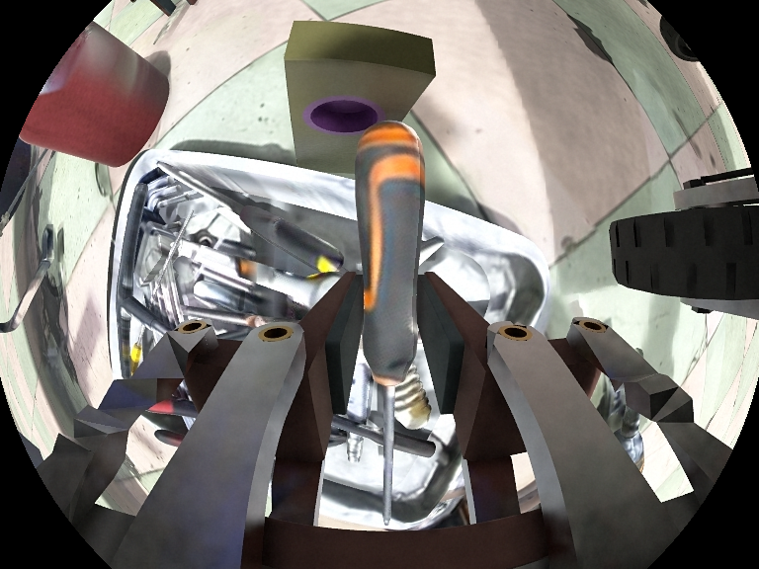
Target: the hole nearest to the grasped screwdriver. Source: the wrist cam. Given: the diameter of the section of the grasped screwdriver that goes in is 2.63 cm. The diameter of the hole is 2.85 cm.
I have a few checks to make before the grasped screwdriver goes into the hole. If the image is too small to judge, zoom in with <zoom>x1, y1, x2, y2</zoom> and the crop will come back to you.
<zoom>240, 10, 590, 360</zoom>
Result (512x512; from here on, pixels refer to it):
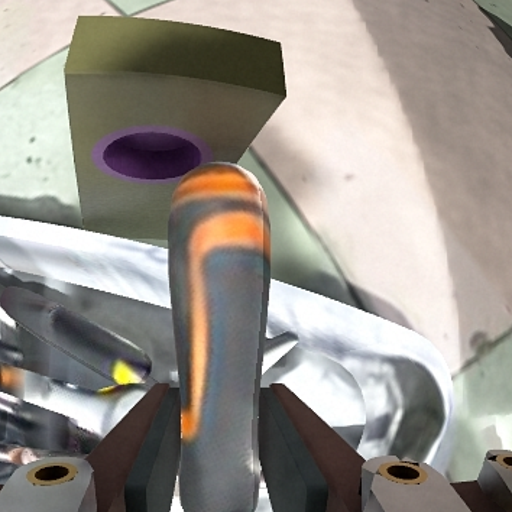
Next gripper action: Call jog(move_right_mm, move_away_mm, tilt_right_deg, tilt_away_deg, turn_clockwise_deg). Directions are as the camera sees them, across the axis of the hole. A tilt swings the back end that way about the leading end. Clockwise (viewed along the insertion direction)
jog(-19.0, 2.1, -1, -4, 0)
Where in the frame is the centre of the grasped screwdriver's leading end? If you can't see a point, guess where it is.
x=218, y=168
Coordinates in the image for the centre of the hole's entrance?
x=152, y=158
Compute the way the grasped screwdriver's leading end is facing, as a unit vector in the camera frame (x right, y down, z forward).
[0.00, -0.99, -0.15]
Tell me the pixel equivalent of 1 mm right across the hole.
3.4
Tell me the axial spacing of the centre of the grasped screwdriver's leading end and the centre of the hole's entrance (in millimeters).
4.4 mm
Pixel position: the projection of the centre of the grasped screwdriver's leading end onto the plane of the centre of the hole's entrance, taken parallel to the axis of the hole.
x=218, y=156
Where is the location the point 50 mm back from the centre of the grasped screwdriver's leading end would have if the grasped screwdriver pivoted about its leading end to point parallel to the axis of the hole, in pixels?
x=217, y=341
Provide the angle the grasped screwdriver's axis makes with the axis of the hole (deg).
4°
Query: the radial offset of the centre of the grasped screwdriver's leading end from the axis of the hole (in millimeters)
19.1 mm
